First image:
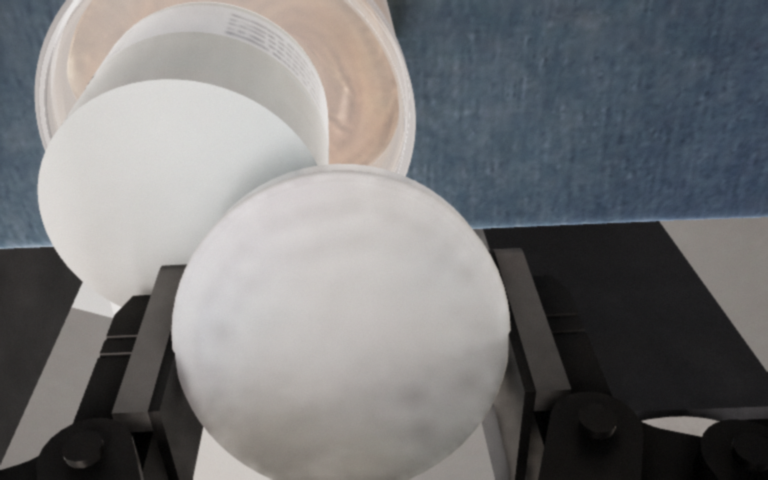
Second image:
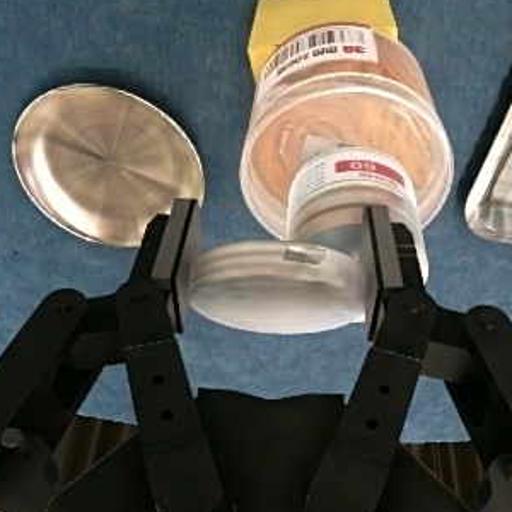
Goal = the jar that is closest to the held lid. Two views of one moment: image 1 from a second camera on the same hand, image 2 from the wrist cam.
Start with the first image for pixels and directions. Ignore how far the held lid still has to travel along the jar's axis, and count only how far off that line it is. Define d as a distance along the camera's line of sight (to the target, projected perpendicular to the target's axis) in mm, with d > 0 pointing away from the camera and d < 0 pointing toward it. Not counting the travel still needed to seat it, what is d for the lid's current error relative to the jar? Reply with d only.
8.3
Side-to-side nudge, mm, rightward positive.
-27.7 mm
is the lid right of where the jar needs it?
yes
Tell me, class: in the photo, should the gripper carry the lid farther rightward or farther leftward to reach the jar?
It should carry it farther leftward.
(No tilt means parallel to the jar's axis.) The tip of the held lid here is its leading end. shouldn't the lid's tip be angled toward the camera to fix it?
yes
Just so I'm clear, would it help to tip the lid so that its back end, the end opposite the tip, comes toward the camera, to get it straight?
No
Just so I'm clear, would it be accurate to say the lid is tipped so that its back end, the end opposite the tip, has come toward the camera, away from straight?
Yes
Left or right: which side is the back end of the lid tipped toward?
Left
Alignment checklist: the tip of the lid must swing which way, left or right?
left
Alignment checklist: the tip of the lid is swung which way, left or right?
right
